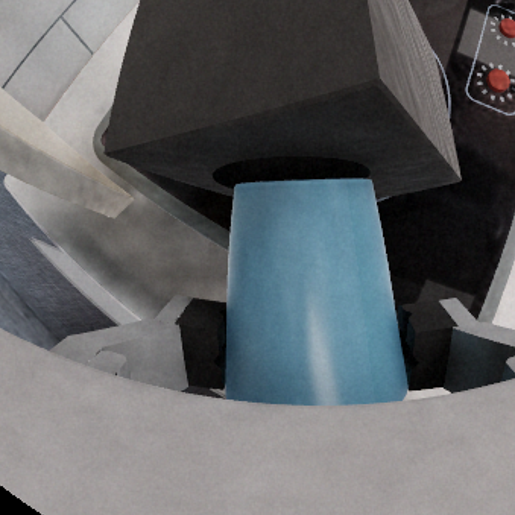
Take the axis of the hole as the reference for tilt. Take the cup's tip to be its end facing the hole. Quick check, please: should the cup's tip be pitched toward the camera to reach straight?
No
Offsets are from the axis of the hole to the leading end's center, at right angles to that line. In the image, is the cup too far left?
No
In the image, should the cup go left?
Yes
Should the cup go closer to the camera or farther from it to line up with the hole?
Farther
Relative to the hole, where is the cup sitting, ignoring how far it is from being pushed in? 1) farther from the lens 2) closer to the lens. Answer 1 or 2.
2
